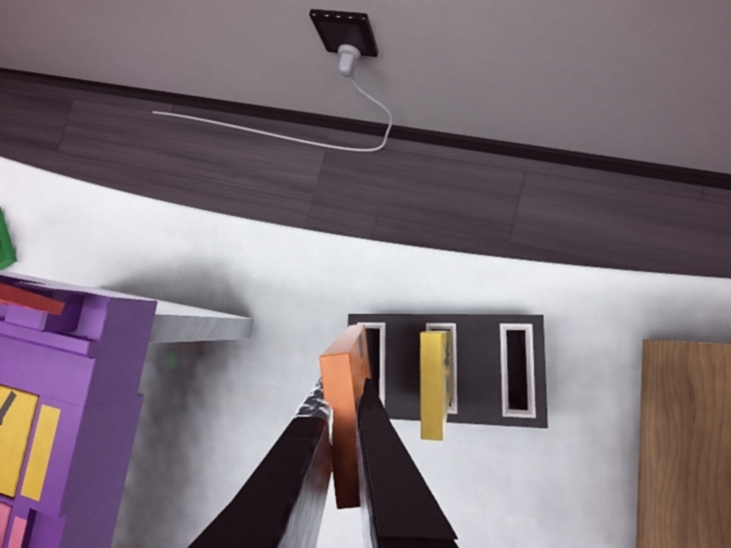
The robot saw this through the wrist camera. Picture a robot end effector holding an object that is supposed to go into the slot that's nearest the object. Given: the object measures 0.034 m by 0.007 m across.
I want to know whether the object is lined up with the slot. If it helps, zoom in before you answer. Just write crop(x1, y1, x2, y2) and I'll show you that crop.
crop(190, 250, 450, 510)
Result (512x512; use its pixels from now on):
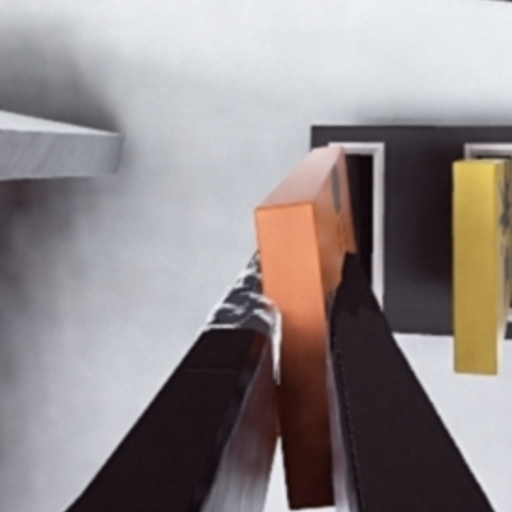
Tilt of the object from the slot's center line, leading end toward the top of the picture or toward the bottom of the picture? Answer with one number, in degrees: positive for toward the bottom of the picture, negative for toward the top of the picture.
-5
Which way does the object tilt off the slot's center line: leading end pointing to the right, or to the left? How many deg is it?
11° left
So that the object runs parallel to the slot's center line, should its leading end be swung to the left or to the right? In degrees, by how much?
11° right
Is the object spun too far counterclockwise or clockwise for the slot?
Counterclockwise
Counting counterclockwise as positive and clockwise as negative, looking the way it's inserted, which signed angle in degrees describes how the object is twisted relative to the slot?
7°
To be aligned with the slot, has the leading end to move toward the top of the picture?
no
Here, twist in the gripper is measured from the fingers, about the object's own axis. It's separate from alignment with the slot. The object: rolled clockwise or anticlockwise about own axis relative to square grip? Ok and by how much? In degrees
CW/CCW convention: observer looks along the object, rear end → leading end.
8° anticlockwise
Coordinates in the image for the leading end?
[336, 223]
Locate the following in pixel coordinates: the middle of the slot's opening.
[355, 226]
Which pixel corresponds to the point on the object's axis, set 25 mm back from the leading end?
[331, 244]
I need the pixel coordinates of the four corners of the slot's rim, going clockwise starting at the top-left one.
[336, 149], [377, 150], [375, 306], [333, 303]
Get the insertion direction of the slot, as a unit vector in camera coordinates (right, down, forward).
[0.22, 0.12, 0.97]
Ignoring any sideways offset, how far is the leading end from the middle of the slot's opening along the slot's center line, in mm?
Can't tell exactly when looking along the axis: roughly 16 to 38 mm. A look from the side would help.
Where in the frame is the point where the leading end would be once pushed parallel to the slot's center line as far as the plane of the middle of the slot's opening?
[358, 216]
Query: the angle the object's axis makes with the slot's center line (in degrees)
12
